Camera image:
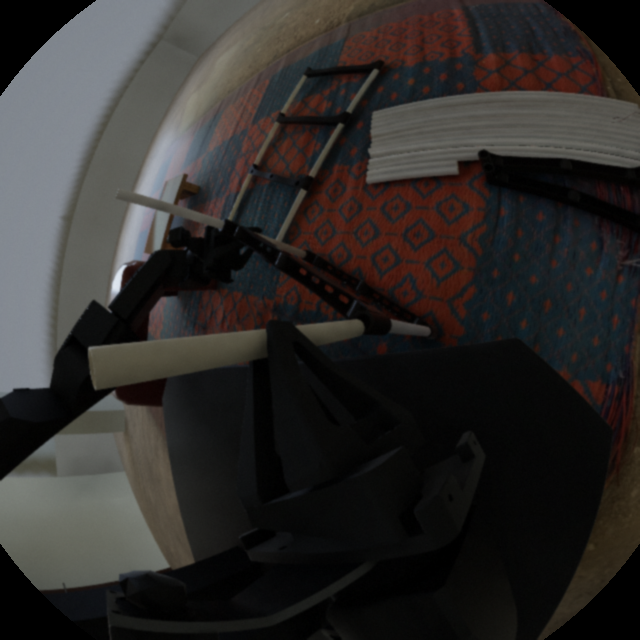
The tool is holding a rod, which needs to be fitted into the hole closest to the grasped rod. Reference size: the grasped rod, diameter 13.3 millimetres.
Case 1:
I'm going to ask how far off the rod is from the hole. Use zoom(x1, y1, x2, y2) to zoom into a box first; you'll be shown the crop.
zoom(290, 280, 390, 380)
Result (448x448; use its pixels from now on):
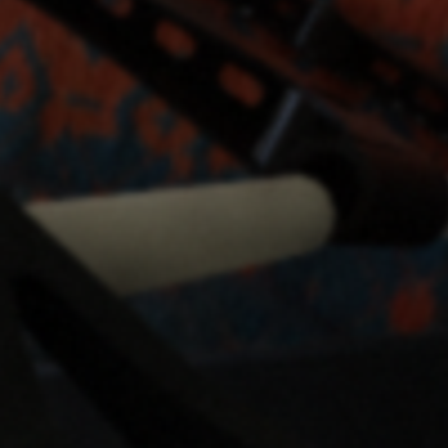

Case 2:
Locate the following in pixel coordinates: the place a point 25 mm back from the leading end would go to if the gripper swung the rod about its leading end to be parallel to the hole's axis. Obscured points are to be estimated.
(215, 205)

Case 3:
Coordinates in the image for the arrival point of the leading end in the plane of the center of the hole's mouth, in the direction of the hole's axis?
(317, 217)

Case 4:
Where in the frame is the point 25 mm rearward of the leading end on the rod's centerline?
(228, 226)

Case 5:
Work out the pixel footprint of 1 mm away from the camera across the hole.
4.9

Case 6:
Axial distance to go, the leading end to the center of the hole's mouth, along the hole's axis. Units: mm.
6.3 mm

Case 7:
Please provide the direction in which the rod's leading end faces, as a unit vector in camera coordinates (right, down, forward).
[0.55, -0.05, 0.83]

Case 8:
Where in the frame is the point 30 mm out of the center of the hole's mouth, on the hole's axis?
(230, 174)

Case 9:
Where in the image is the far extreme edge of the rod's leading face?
(264, 210)

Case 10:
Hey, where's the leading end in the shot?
(298, 214)

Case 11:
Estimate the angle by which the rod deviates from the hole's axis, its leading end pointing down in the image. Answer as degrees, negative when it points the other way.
-7

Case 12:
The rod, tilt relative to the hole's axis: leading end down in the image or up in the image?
Up

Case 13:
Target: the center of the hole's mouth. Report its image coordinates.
(326, 189)

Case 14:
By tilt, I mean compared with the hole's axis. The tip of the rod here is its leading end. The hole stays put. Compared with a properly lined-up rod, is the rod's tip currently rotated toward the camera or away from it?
The tip is rotated 6° away from the camera.

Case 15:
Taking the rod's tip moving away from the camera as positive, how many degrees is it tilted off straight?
6°

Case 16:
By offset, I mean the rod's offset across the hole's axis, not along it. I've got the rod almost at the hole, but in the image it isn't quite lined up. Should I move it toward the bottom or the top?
top

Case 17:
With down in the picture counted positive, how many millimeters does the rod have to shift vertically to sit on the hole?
-5.1 mm
